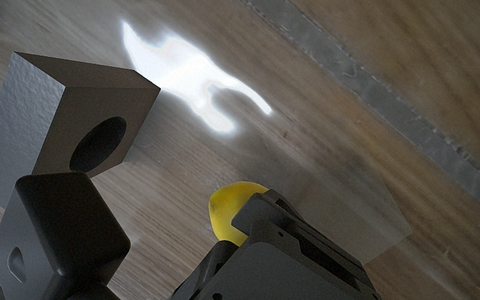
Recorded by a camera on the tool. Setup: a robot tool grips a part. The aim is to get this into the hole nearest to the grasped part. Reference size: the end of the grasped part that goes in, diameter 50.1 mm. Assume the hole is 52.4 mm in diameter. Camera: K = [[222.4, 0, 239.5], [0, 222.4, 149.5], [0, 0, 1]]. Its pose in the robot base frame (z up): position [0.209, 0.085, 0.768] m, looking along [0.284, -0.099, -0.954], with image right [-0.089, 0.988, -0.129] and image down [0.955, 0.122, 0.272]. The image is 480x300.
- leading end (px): (210, 197)
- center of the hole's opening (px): (101, 145)
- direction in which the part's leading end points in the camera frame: [-0.83, -0.51, -0.23]
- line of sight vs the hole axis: 66 degrees
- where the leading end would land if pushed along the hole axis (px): (110, 129)
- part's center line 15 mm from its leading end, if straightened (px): (226, 207)
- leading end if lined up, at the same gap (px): (200, 211)
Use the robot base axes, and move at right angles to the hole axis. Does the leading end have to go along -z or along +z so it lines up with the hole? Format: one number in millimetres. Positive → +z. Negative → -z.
3
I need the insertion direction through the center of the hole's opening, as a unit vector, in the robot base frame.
[-0.48, -0.88, 0.00]
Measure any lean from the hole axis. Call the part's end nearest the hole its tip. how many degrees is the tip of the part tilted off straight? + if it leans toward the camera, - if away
+9°
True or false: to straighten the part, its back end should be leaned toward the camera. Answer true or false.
true
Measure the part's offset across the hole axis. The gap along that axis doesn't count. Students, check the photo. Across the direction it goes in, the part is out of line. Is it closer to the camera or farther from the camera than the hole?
Closer
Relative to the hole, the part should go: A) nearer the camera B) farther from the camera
B
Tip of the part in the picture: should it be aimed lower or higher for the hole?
higher
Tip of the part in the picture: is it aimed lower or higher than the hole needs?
lower
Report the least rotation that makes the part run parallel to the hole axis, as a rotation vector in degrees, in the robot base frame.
[9, -5, 1]
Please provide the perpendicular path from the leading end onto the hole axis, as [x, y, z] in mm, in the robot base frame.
[11.9, -6.5, 2.9]
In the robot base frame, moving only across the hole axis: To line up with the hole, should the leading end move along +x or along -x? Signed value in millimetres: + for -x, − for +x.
-12
